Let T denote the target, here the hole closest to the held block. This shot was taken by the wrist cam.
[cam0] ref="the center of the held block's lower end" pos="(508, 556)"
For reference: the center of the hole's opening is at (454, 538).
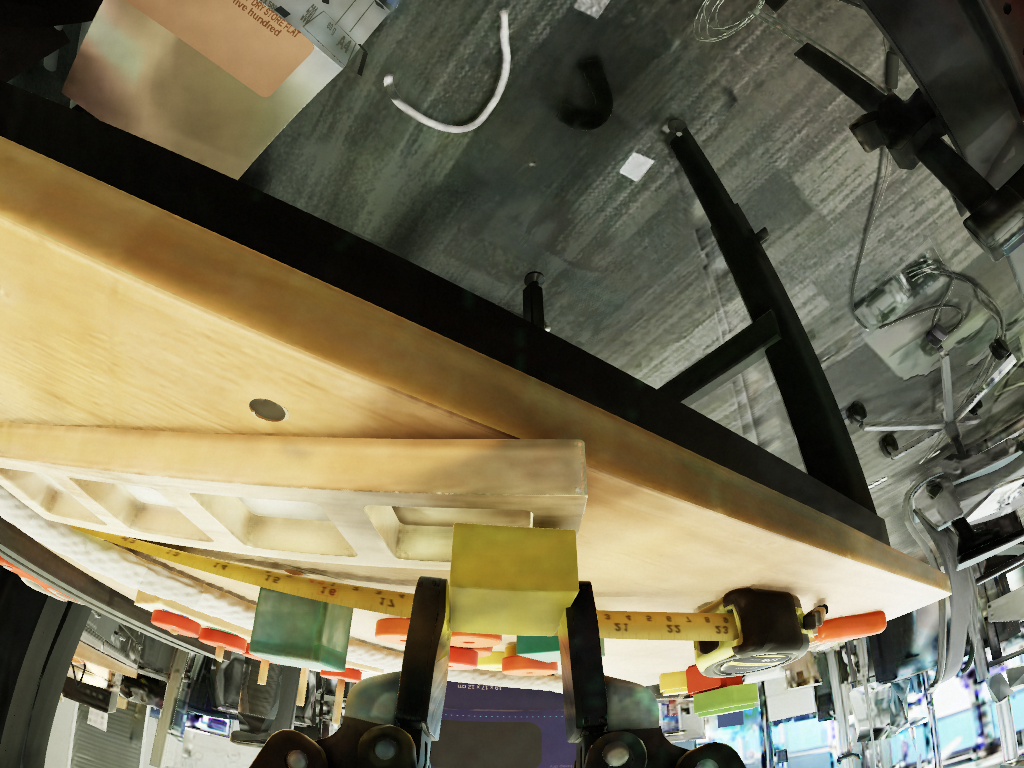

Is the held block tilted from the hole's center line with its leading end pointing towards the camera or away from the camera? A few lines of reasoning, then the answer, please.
If it were straight, the held block would be seen about 70° from end-on
It's seen about 63° from end-on
Its back end leans 70 - 63 = 7° towards the camera, so its leading end points away from the camera
So: away
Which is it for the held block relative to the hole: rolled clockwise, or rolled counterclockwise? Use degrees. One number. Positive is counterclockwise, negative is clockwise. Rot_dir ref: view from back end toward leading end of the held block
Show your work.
Across its leading end, its midline runs from (452, 552) to (563, 558)
Matched to the hole, that would run from (453, 555) to (564, 556)
So it's rolled about 7° clockwise
So: -7
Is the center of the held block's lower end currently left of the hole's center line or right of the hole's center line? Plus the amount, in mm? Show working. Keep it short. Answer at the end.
Leading end at (508, 556), hole at (454, 538)
Gap along the axis ≈ 4.6 mm
Pushed straight in, it lands at (508, 539)
Its miss has a component of 54.1 px right
Scale that way ≈ 3.92 px/mm
Offset = 54.1 / 3.92 = 13.8 mm
So: 13.8 mm right
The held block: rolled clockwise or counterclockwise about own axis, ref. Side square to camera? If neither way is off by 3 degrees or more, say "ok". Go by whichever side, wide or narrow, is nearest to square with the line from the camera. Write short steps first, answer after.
Across its leading end, its midline runs from (452, 552) to (563, 558)
Square to the camera, that would run from (452, 555) to (564, 556)
So it's rolled about 5° clockwise
So: clockwise
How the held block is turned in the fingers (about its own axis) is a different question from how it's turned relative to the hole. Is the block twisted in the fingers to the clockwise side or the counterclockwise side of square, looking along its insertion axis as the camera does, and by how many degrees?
the clockwise side, 6 degrees
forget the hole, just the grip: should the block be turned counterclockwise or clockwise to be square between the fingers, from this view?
counterclockwise
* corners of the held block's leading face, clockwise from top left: (453, 521), (576, 528), (552, 583), (452, 578)
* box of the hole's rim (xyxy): [361, 503, 533, 563]
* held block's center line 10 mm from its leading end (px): (508, 592)
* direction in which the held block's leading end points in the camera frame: [0.01, -0.70, 0.71]
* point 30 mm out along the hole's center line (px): (448, 652)
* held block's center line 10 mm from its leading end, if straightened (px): (507, 594)
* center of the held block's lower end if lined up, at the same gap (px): (453, 554)
